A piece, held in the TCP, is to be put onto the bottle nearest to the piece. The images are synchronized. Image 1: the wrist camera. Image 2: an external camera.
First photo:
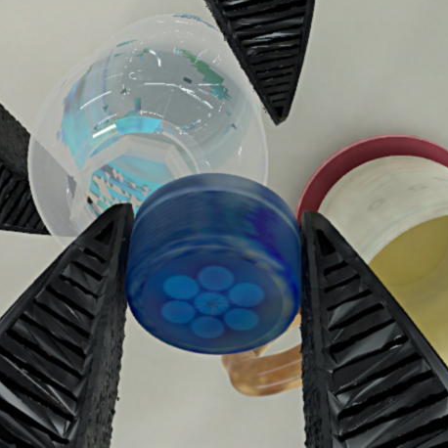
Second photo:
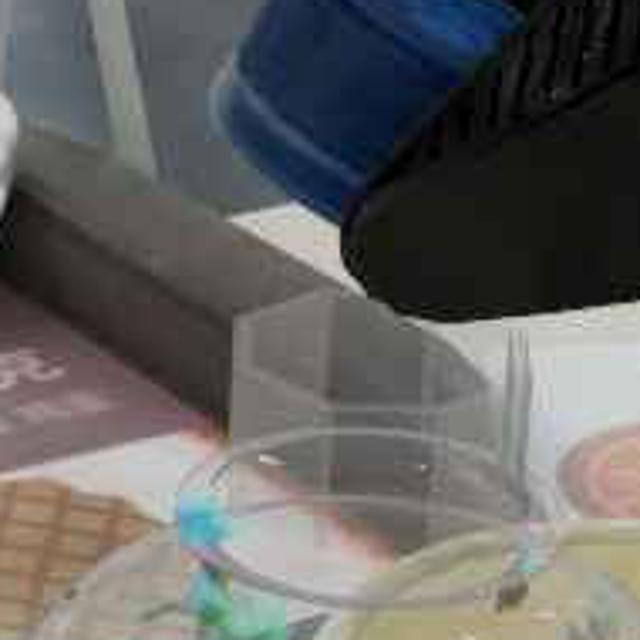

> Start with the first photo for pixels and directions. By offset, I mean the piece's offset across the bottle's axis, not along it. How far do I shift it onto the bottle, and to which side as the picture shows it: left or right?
16.5 mm to the left

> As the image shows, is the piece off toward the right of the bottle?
Yes

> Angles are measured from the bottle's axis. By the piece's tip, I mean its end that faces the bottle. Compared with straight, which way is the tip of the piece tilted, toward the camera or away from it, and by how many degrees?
Toward the camera, 25°

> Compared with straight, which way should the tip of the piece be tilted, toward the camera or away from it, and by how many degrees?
Away from the camera, 25°

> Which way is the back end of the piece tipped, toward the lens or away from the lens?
Away from the lens
